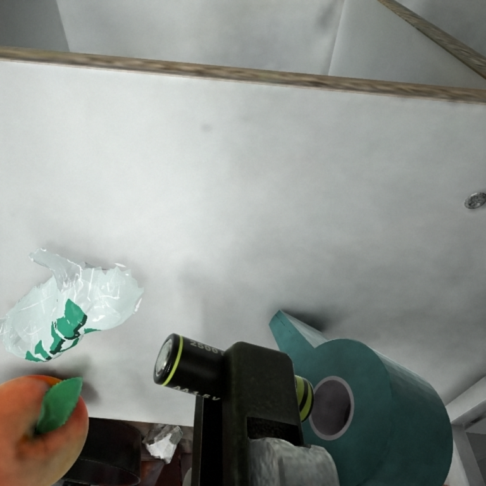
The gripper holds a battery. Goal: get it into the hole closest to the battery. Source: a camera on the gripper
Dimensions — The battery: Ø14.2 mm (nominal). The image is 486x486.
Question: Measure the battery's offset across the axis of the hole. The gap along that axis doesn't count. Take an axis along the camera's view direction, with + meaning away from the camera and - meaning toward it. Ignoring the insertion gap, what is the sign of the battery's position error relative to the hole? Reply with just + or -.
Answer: -

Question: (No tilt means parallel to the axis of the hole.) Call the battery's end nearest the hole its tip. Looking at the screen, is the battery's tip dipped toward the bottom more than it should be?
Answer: No

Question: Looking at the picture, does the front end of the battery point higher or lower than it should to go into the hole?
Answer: higher

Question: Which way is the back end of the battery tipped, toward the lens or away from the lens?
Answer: Away from the lens

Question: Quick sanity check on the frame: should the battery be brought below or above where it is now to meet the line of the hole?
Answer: Above

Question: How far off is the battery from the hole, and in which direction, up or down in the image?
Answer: 1.8 mm down

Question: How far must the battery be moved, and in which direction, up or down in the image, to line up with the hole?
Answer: 1.8 mm up
